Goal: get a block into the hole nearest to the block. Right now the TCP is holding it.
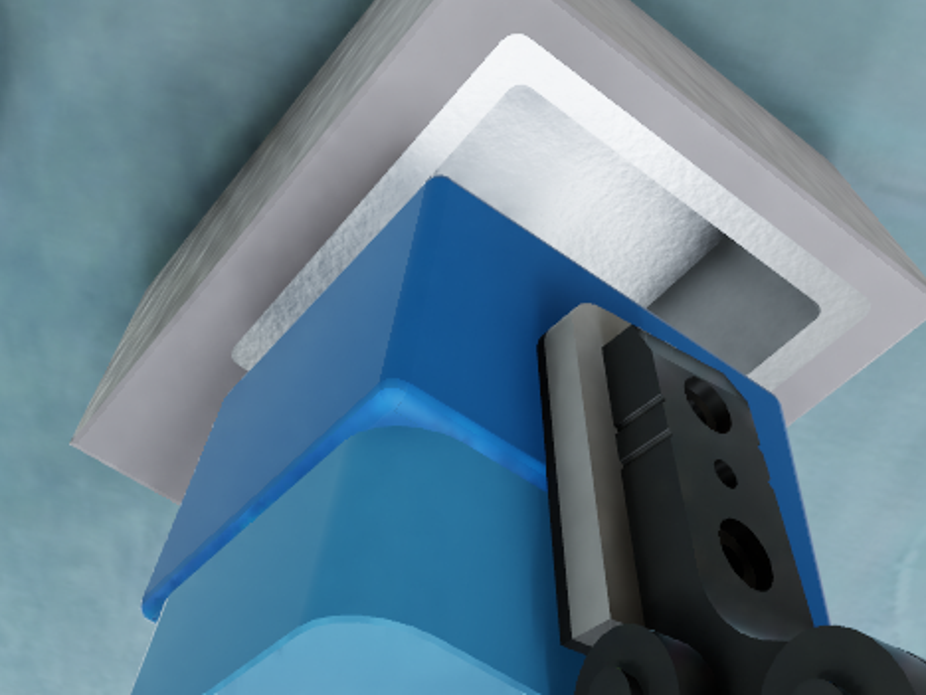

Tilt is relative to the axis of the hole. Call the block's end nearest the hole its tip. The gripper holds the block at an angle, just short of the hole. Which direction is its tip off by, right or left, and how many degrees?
Right, 8 degrees
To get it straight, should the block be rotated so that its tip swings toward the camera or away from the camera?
Away from the camera
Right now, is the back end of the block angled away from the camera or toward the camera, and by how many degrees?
Away from the camera, 7 degrees
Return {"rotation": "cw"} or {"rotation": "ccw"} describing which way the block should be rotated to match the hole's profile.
{"rotation": "cw"}
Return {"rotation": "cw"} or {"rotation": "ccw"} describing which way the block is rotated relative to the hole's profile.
{"rotation": "ccw"}
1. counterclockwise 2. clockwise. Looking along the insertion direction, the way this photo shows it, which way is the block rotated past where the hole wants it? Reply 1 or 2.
1
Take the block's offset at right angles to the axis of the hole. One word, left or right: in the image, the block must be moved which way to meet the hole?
right
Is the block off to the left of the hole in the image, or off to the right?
It's off to the left.
